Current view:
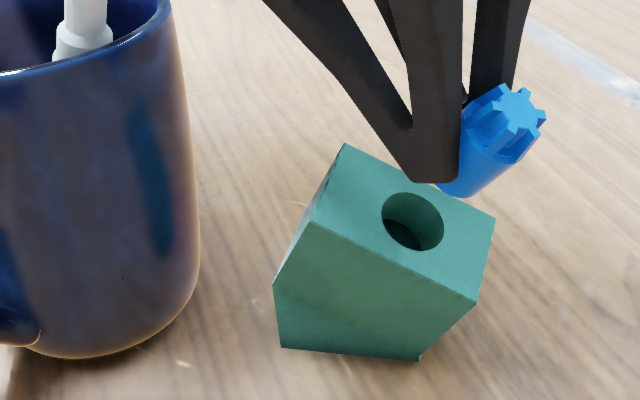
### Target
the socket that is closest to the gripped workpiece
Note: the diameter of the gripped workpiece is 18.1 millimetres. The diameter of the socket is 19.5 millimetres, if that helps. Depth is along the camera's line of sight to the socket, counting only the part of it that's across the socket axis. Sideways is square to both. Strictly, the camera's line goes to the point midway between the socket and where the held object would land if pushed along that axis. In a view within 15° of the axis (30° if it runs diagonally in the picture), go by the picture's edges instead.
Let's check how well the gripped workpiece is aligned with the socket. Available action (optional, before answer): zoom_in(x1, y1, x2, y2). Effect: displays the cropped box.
zoom_in(280, 60, 540, 320)
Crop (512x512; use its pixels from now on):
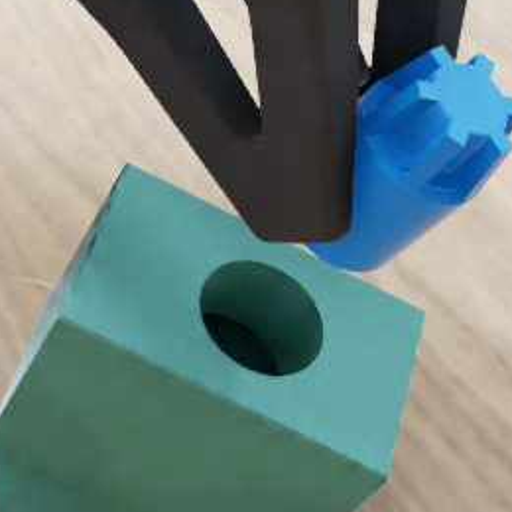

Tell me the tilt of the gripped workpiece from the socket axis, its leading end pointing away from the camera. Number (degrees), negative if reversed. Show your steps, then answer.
If it were straight, the gripped workpiece would be seen about 46° from end-on
It's seen about 44° from end-on
Its tail end leans 46 - 44 = 2° nearer to the camera, so its leading end points further from the camera
Final answer: 2

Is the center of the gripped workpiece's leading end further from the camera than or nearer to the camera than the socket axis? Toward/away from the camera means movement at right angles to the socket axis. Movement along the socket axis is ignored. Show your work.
Leading end at x=342, y=212, socket at x=262, y=316
Gap along the axis ≈ 25.2 mm
Pushed straight in, it lands at x=262, y=312
Its miss has a component of 3.9 px further from the camera
Scale that way ≈ 5.2 px/mm
Offset = 3.9 / 5.2 = 0.8 mm
Final answer: Further
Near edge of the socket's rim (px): x=229, y=357
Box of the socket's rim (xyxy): [199, 260, 323, 376]
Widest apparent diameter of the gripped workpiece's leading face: 136 px
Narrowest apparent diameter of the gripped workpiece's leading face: 99 px
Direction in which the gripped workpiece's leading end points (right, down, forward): [-0.38, 0.43, 0.82]
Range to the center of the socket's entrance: 21.8 cm
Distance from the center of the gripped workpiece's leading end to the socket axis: 0.8 mm
